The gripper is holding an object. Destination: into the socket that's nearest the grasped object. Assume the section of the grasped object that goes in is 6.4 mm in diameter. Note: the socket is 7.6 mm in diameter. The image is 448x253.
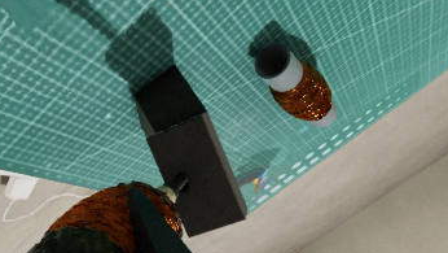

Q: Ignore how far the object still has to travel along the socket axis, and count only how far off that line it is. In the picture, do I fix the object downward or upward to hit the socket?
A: Fix it downward in the picture.
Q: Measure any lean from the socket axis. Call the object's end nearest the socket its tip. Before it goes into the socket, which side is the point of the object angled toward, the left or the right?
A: It's angled toward the right.
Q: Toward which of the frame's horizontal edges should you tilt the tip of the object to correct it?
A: Toward the bottom edge
